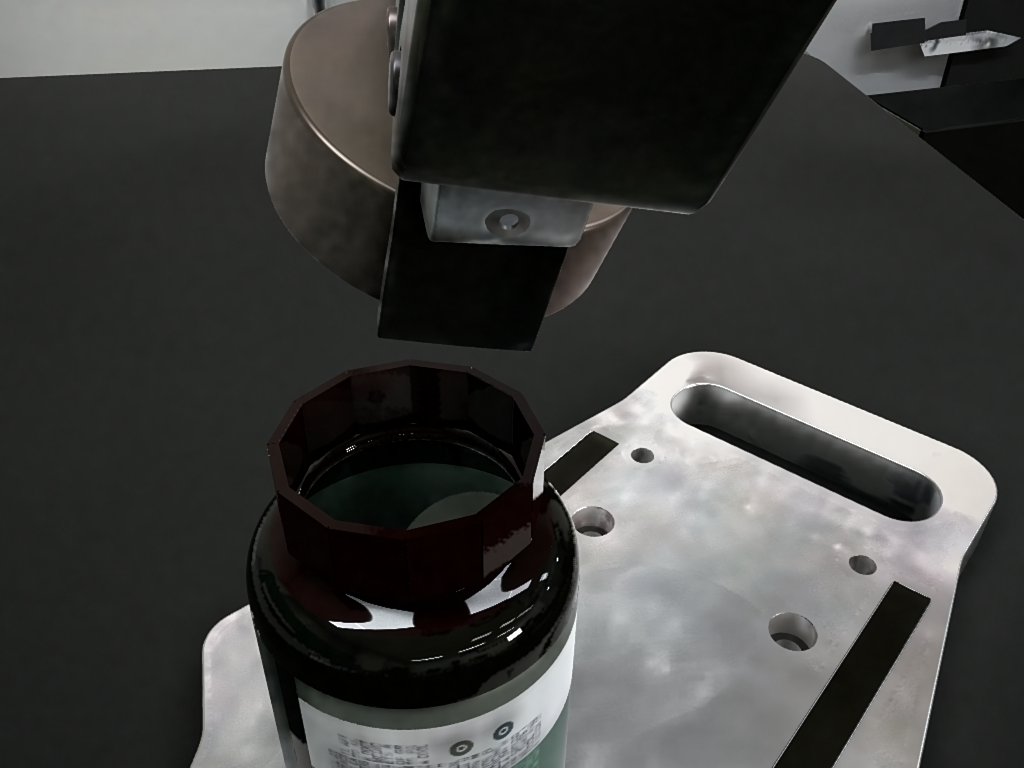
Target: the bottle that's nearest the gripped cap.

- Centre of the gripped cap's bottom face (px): (440, 198)
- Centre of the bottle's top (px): (407, 438)
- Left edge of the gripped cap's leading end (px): (264, 161)
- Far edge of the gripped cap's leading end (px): (443, 102)
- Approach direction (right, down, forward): [-0.01, 0.80, 0.60]
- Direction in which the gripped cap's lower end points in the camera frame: [-0.33, 0.63, 0.70]
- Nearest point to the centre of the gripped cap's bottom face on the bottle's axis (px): (392, 228)
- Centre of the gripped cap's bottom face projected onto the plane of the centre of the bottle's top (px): (447, 404)
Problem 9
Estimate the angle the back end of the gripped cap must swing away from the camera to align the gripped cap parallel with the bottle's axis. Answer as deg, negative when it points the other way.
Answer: 13
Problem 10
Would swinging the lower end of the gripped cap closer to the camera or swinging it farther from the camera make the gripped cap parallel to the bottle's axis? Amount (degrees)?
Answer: Closer, 13 deg
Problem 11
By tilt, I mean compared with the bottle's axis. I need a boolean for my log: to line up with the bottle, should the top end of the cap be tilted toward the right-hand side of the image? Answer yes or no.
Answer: no
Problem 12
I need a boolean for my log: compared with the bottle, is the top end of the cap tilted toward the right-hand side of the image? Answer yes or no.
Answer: yes
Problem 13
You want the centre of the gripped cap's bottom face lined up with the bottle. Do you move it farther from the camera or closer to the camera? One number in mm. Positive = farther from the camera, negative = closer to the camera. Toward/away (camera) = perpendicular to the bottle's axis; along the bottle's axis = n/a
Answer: -9
